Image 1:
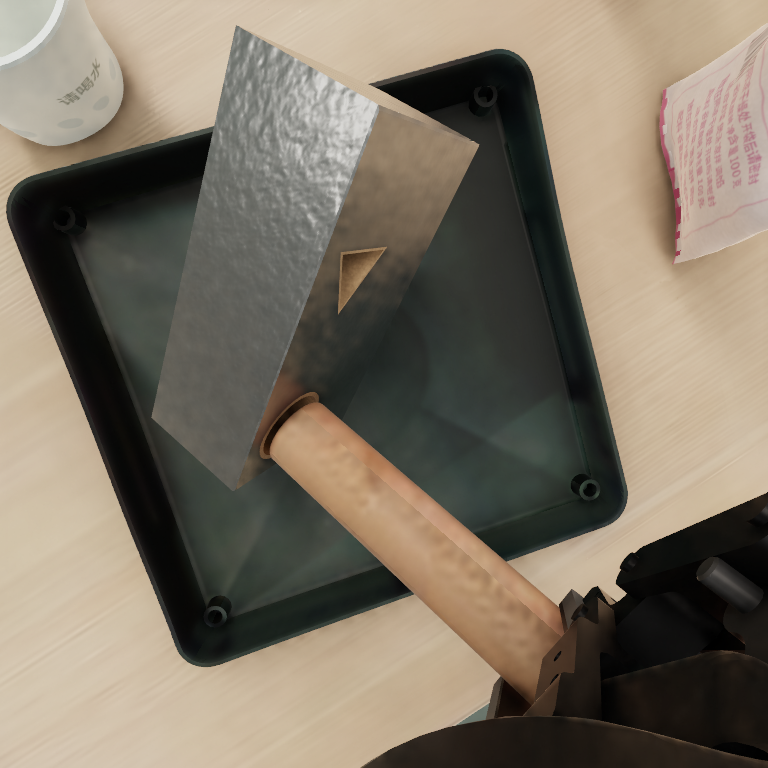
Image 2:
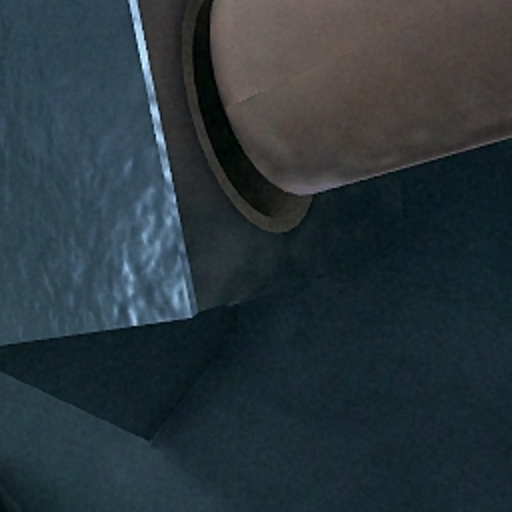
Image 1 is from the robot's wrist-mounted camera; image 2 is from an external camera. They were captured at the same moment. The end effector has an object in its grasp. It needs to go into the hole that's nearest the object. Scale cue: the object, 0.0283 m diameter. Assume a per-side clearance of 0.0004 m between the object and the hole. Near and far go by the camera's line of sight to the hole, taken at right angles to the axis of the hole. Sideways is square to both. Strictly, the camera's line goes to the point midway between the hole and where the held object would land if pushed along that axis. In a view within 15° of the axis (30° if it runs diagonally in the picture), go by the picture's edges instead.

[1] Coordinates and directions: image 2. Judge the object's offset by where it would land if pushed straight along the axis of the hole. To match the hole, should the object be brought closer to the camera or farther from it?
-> Farther
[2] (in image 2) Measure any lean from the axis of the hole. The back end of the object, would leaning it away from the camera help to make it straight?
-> Yes
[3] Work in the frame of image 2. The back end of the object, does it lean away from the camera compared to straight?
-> No
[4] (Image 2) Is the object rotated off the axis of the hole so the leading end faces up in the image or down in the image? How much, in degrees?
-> Down, 1 degree
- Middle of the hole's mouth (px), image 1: [290, 425]
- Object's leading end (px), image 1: [296, 429]
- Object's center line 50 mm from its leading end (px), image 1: [391, 516]
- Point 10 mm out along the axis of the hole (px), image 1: [309, 440]
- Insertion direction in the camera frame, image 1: [-0.78, -0.58, 0.24]
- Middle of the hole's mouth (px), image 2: [260, 106]
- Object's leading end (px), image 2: [277, 83]
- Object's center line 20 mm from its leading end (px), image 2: [448, 5]
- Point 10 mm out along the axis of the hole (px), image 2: [333, 76]
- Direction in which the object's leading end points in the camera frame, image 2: [-0.70, 0.06, 0.71]
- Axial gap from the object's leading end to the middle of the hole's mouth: 3.5 mm
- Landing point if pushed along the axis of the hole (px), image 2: [253, 93]
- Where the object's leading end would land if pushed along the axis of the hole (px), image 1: [289, 424]
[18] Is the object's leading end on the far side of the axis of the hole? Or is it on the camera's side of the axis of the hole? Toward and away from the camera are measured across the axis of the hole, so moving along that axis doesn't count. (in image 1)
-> Camera's side
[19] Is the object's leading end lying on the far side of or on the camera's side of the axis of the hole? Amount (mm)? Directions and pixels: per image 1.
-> Camera's side, 2.0 mm
